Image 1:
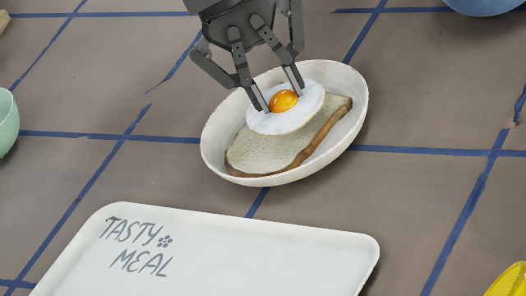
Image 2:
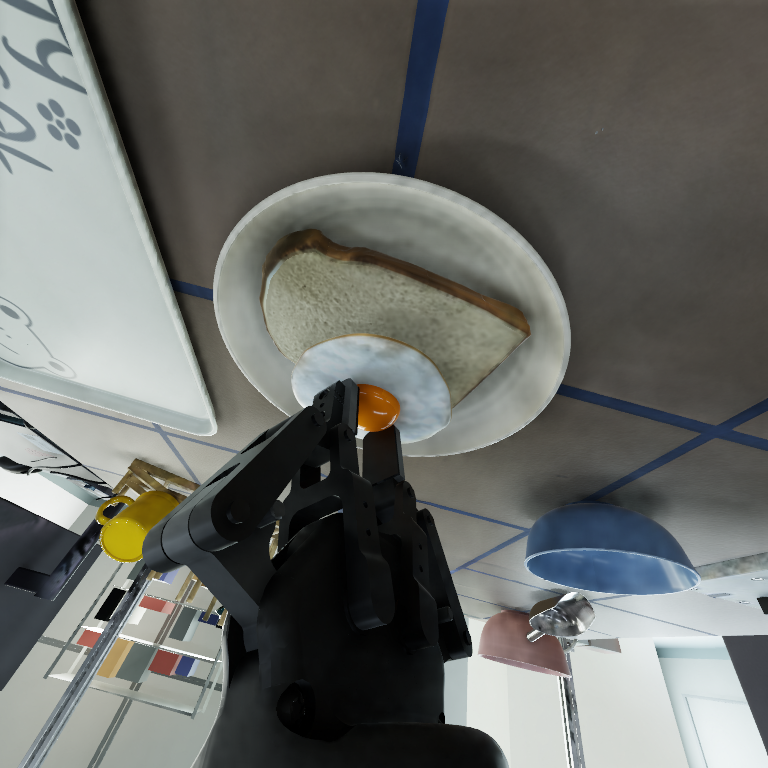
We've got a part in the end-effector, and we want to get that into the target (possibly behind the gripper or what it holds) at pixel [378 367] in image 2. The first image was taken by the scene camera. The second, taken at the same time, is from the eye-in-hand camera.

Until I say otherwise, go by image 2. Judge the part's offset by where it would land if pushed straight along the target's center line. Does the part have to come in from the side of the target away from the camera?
Yes

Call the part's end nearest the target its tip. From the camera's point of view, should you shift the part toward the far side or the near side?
The near side

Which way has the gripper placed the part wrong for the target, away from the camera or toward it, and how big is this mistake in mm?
Away from the camera, 11 mm.
